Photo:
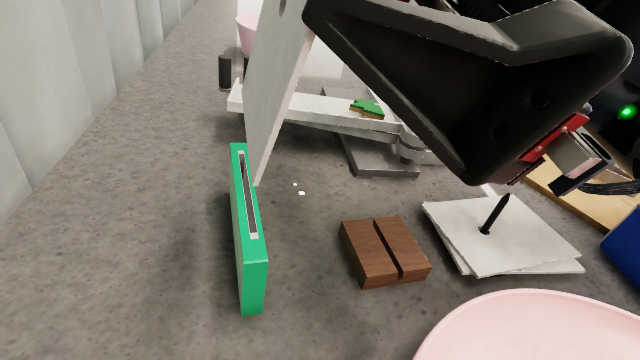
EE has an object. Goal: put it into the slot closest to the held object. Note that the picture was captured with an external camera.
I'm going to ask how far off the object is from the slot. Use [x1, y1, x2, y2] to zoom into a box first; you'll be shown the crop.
[60, 0, 410, 350]
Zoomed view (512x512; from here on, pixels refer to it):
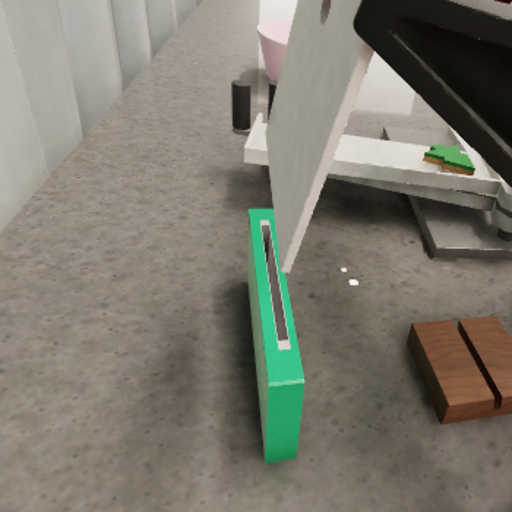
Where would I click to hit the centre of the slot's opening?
(273, 274)
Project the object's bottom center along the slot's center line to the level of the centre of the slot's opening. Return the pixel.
(272, 274)
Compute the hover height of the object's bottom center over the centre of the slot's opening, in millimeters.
38
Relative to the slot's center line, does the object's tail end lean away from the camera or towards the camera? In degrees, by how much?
12 deg towards
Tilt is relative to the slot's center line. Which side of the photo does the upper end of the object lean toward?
The right.
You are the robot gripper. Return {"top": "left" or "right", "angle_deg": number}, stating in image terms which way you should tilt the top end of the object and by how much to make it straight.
{"top": "left", "angle_deg": 10}
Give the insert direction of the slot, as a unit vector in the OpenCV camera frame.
[-0.17, 0.78, 0.60]
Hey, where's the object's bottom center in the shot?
(275, 194)
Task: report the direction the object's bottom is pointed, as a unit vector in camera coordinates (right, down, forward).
[-0.37, 0.63, 0.69]
